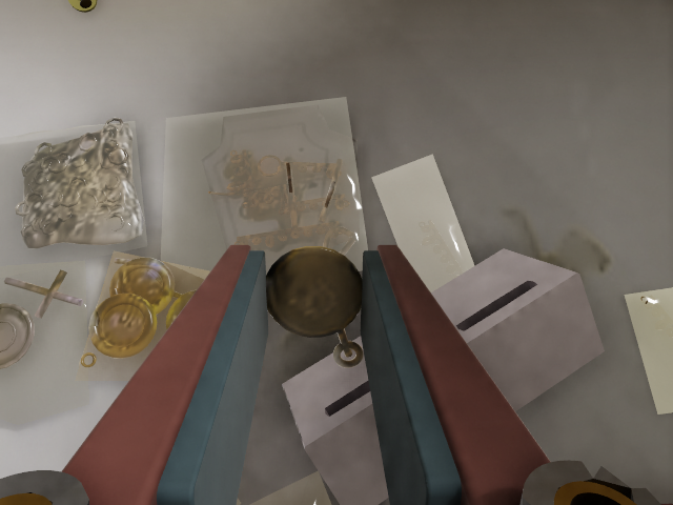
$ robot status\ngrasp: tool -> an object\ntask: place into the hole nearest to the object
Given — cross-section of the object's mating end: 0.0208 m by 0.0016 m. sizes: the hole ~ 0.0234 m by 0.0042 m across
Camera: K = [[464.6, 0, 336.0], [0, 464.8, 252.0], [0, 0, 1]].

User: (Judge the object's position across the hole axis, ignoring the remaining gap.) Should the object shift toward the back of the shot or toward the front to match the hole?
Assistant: Toward the back
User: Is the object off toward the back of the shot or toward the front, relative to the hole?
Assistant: Toward the front
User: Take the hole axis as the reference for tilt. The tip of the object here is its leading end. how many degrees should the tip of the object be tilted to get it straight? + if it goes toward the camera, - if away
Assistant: +4.1°
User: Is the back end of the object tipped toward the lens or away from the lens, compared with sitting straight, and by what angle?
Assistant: Toward the lens, 4.1°
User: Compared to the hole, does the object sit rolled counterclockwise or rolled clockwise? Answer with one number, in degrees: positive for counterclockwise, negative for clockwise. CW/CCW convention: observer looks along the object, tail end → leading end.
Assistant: -17.5
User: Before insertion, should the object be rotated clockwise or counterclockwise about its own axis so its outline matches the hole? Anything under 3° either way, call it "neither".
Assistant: Counterclockwise
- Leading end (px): (354, 365)
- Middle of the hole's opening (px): (367, 386)
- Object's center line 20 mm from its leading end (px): (315, 296)
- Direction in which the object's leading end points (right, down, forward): [0.42, 0.82, 0.38]
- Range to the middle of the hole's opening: 11.5 cm
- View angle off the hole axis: 55.6°
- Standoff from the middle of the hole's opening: 8 mm
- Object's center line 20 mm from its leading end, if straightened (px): (314, 293)
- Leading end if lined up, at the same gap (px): (352, 359)
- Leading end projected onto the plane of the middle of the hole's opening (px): (369, 393)
